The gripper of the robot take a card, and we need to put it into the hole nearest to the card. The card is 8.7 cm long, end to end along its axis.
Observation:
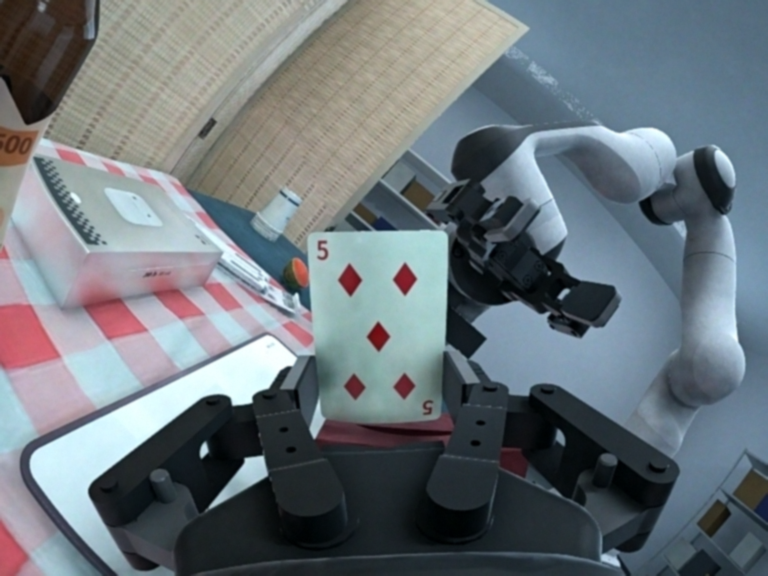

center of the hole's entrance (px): (419, 432)
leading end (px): (380, 421)
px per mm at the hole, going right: 2.1
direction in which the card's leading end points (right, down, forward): [0.01, 0.97, 0.23]
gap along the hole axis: 6 mm
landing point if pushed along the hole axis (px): (379, 432)

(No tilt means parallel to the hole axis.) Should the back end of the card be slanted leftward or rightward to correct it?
It should be slanted rightward.

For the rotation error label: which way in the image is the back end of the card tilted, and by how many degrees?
Left, 4.1°

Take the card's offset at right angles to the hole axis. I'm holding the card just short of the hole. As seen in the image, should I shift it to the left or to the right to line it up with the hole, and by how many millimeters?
To the right, 19 mm

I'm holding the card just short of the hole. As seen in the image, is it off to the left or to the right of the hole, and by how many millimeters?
To the left, 19 mm

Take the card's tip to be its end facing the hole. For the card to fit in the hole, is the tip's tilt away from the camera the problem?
Yes

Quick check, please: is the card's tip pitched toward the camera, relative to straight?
No

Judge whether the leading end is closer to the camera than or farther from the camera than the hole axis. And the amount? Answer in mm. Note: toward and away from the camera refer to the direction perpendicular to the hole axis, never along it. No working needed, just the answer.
closer, 5 mm

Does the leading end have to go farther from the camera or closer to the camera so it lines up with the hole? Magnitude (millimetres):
farther, 5 mm
